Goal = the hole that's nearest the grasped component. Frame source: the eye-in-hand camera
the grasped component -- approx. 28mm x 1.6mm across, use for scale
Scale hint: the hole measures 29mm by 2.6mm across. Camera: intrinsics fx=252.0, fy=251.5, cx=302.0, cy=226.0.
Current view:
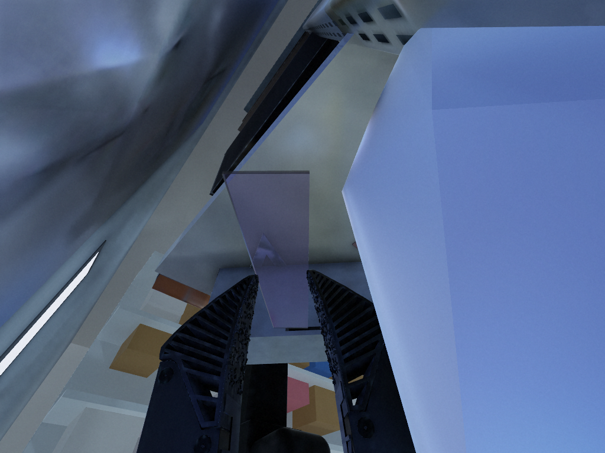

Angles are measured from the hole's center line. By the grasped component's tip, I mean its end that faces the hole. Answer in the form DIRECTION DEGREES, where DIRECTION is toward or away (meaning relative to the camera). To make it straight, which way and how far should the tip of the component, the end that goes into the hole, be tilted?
toward 13

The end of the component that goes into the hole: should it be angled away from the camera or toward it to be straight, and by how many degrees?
Toward the camera, 13°

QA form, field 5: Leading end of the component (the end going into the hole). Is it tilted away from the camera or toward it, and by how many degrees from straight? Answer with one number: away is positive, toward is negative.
13°

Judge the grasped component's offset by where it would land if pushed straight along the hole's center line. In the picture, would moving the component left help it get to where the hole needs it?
No

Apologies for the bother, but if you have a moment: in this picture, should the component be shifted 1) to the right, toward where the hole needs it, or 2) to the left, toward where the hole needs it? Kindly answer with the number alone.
1

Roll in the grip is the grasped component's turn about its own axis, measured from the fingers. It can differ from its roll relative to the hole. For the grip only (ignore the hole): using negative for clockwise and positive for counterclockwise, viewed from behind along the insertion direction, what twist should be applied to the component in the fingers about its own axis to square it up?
6°

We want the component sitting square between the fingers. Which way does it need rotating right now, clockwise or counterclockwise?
It needs rotating counterclockwise, by 6°.

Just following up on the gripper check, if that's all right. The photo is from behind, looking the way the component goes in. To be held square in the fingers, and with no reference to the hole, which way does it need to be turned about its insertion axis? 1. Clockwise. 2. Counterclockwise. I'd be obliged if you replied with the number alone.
2
